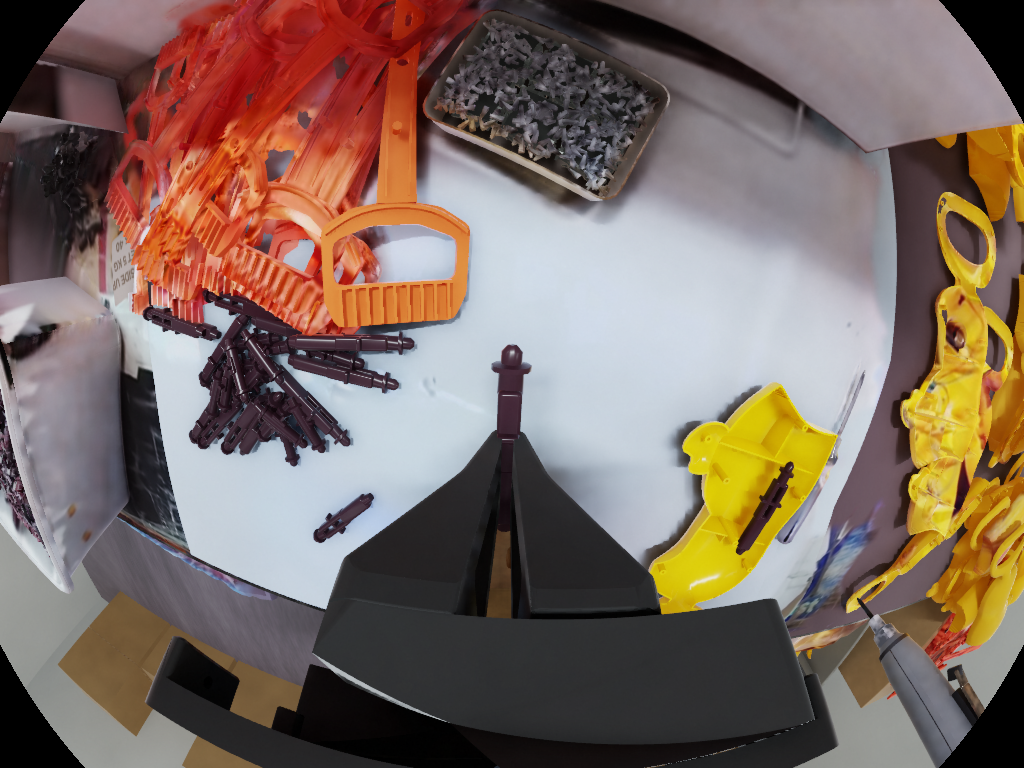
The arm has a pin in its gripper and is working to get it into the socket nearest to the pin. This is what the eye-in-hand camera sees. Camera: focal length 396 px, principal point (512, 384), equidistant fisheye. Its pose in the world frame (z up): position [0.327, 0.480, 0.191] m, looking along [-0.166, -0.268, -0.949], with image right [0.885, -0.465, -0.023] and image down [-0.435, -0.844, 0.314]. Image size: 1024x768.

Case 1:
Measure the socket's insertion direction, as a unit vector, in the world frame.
[-0.41, -0.91, 0.00]
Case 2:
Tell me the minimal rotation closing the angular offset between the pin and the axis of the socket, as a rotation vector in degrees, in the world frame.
[-1, 0, 6]
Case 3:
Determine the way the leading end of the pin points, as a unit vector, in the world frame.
[-0.50, -0.86, -0.01]
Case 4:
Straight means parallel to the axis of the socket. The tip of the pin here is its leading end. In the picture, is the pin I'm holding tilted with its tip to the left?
Yes
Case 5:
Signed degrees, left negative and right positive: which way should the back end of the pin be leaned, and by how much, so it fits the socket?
-5.6°
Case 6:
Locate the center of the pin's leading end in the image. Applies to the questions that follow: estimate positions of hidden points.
(504, 527)
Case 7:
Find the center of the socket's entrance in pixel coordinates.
(519, 557)
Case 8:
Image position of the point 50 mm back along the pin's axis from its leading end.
(510, 396)
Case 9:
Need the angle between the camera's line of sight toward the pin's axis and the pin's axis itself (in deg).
50.1°
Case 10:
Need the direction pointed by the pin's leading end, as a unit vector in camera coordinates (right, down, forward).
[-0.04, 0.94, 0.33]
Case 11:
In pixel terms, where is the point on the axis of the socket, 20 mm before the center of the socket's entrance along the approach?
(517, 516)
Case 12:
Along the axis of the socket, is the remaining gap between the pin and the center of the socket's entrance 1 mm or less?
No
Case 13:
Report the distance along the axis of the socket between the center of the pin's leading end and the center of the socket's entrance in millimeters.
14.9 mm
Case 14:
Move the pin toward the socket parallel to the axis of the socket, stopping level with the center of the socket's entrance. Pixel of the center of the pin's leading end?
(507, 557)
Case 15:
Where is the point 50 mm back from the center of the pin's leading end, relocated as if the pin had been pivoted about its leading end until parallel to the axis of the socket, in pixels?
(493, 396)
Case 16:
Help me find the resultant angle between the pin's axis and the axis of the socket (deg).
5.7°
